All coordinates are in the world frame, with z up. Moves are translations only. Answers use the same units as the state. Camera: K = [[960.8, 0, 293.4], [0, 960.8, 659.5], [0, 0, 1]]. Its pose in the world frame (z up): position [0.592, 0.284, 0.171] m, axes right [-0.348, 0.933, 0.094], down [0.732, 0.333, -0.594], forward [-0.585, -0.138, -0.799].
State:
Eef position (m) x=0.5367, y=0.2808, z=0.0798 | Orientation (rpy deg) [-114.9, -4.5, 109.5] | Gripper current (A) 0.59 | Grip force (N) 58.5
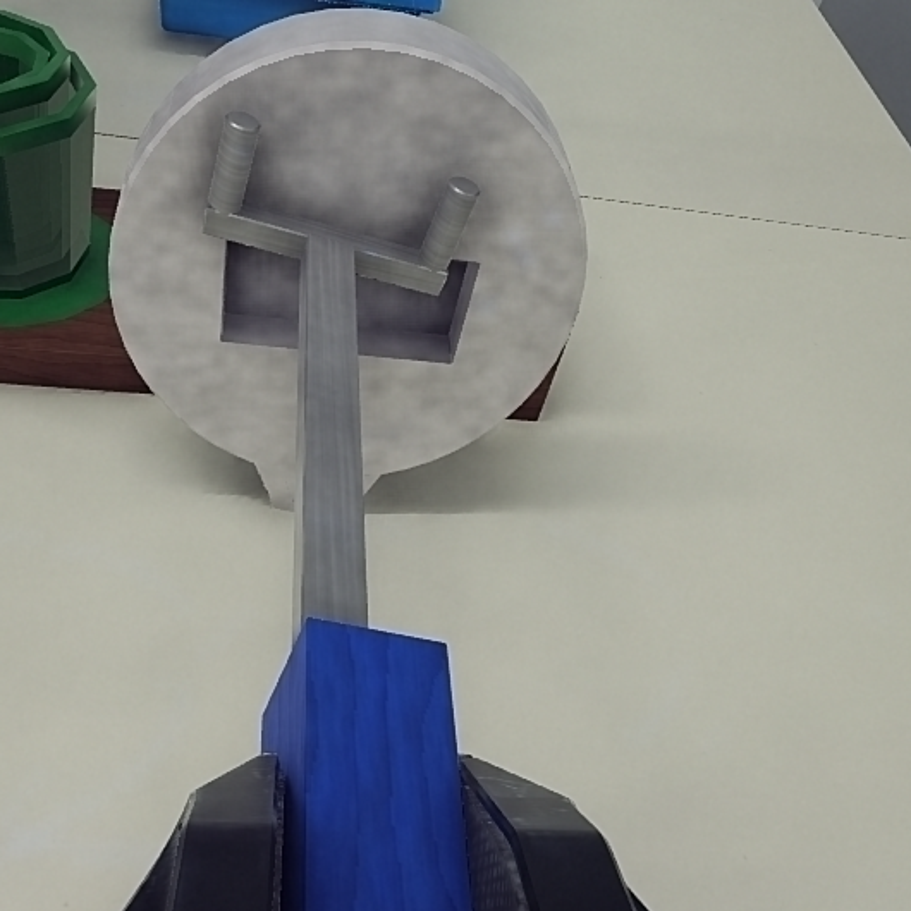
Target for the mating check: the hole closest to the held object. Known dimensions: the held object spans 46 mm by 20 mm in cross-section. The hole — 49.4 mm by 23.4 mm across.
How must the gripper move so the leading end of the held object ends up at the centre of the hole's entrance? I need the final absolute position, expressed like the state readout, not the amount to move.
x=0.5336, y=0.2842, z=0.0578

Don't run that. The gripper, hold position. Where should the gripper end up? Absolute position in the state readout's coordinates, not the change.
x=0.5367, y=0.2808, z=0.0798
